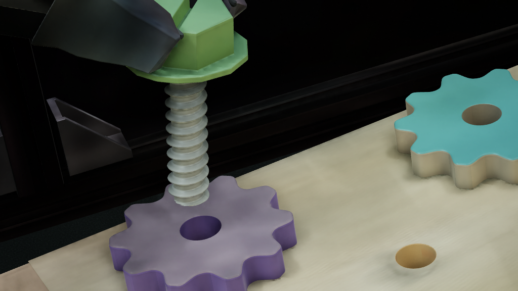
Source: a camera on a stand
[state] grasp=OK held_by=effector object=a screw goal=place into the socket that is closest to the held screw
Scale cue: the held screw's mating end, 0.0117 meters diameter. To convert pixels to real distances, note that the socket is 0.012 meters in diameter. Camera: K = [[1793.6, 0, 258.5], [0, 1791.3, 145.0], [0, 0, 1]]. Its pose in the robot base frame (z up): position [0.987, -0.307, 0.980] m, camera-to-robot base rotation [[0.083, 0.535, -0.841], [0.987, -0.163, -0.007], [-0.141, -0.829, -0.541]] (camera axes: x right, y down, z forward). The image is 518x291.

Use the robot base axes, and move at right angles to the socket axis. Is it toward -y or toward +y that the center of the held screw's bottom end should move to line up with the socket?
+y

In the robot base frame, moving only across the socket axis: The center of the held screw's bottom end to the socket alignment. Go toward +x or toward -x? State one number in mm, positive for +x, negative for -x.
1.2

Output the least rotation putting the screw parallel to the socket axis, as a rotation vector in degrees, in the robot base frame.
[8, 3, 0]

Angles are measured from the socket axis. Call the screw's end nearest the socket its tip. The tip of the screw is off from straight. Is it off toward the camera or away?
toward

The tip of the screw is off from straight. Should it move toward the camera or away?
away

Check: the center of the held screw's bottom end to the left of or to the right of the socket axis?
Left

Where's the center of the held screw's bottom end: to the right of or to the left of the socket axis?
Left

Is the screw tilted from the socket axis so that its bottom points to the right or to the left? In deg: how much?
8° left

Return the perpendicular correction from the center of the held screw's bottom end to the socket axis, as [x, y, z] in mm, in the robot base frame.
[1.2, 1.1, 0.0]

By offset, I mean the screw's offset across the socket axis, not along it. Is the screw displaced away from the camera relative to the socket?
Yes

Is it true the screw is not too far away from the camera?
No

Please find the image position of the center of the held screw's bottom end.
[190, 197]

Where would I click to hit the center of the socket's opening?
[200, 227]

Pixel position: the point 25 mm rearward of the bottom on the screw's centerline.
[188, 120]

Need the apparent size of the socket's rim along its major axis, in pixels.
42

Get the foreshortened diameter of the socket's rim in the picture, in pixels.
24

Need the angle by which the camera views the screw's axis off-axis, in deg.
59

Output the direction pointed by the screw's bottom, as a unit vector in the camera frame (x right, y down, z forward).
[0.01, 0.87, 0.49]

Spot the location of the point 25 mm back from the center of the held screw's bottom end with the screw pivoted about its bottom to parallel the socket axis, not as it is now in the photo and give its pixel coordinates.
[176, 123]

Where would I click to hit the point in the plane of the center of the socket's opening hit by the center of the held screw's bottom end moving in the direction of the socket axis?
[196, 225]
